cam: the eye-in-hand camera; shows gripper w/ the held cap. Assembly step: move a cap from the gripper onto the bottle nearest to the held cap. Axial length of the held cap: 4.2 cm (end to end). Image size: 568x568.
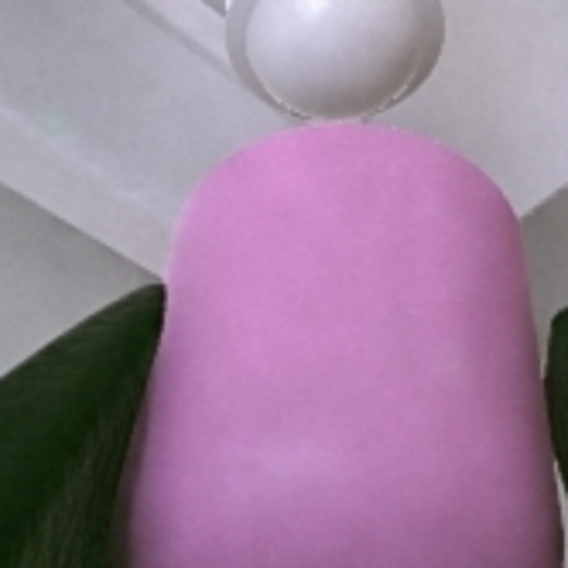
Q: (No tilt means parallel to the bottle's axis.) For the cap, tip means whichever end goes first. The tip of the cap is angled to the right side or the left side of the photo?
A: It is angled to the right side.
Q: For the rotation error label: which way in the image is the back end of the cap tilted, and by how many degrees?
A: Left, 4°
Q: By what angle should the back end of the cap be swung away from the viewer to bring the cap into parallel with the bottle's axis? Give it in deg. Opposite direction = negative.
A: 1
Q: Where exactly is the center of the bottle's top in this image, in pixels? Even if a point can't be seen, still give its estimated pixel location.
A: [339, 83]
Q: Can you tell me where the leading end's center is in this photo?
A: [348, 260]
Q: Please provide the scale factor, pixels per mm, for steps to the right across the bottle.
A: 7.7
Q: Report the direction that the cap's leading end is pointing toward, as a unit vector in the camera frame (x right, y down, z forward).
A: [0.00, -0.53, 0.85]
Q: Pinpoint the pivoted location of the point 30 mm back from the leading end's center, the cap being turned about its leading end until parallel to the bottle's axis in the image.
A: [366, 528]
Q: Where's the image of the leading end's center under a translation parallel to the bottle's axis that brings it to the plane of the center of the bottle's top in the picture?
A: [337, 86]
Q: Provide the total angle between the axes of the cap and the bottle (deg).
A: 5 degrees
